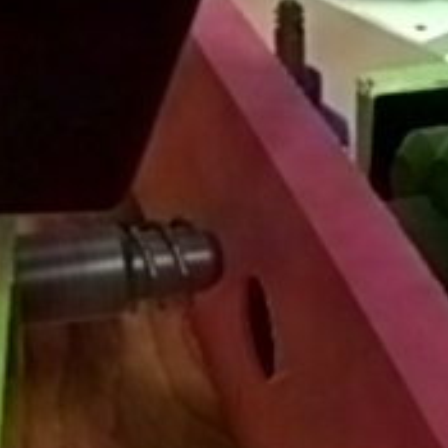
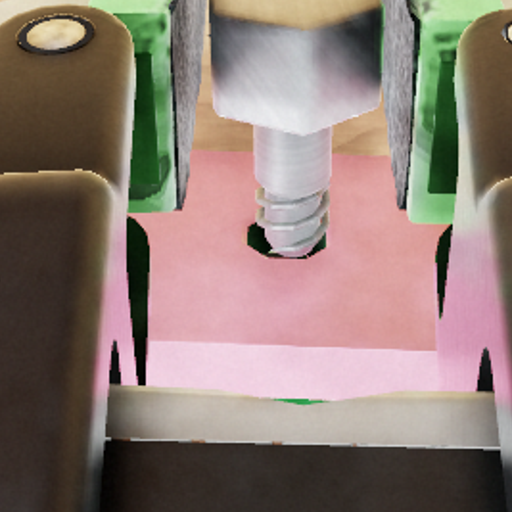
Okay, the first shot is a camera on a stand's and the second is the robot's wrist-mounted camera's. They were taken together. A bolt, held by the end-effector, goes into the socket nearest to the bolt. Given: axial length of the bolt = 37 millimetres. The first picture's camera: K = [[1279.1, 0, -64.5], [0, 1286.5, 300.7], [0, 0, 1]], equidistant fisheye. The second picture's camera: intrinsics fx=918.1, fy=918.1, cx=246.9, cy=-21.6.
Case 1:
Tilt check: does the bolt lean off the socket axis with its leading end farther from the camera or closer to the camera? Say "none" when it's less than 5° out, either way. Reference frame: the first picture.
none

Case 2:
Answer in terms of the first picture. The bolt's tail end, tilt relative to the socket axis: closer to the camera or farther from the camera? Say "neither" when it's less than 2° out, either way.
Closer

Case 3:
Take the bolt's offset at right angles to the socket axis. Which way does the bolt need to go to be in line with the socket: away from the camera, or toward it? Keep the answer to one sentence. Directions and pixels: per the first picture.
It needs to go away from the camera.

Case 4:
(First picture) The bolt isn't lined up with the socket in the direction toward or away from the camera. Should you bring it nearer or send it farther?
Farther

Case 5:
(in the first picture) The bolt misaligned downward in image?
No

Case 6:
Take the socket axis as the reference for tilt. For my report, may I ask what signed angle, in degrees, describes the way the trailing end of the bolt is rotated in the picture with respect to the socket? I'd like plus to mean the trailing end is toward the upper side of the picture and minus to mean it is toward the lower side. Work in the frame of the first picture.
+2°

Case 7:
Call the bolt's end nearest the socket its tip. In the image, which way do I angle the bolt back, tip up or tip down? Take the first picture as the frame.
Tip up
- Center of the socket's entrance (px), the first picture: (256, 327)
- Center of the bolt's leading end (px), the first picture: (218, 256)
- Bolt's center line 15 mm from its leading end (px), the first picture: (82, 273)
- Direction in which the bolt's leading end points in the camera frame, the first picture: [0.99, -0.12, 0.05]
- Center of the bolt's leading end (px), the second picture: (292, 246)
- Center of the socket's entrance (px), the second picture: (286, 231)
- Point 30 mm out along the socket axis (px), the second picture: (291, 38)
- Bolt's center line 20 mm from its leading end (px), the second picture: (293, 113)
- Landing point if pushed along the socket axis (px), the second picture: (291, 273)
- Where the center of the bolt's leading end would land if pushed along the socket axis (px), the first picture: (256, 250)

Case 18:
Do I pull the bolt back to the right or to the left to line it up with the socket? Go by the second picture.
left

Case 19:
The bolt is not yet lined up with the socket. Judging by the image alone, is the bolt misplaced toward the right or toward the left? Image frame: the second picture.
Toward the right
